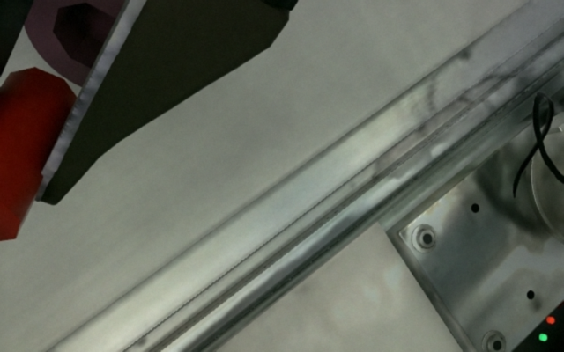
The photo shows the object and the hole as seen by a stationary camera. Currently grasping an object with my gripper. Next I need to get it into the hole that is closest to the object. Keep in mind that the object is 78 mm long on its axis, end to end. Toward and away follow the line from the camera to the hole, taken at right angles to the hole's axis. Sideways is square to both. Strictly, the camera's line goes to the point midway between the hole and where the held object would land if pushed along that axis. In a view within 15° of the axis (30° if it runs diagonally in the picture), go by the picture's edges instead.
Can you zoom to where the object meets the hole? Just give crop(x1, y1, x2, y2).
crop(0, 0, 220, 220)
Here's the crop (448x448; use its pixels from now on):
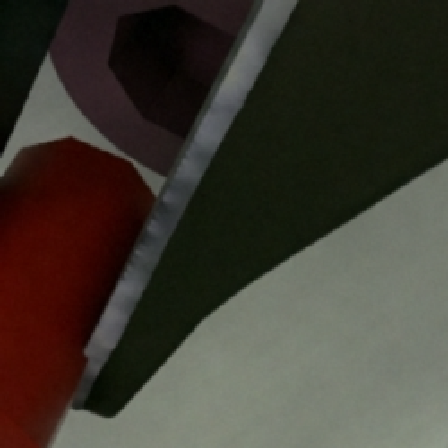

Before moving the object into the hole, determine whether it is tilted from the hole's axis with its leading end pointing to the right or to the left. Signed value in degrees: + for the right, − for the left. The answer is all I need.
-4

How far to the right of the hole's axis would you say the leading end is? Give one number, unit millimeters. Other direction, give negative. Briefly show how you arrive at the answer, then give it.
Leading end at (88, 196), hole at (189, 80)
Gap along the axis ≈ 28.0 mm
Pushed straight in, it lands at (177, 73)
Its miss has a component of 13.9 px to the left
Scale that way ≈ 7.45 px/mm
Offset = 13.9 / 7.45 = 1.9 mm
Final answer: -1.9

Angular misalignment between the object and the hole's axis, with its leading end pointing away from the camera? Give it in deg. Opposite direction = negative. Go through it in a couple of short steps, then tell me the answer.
Leading end at (88, 196)
20 mm back along its center line: (27, 304)
If it were straight, that would be at (10, 304)
The difference has a component of 7.9 px nearer to the camera
At about 4.73 px/mm, that's 7.9 / 4.73 = 1.7 mm
Its tail end leans asin(1.7 / 20) = 5° that way, so its leading end points further from the camera
Final answer: 5

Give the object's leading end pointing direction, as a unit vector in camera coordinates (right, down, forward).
[0.07, -0.73, 0.68]
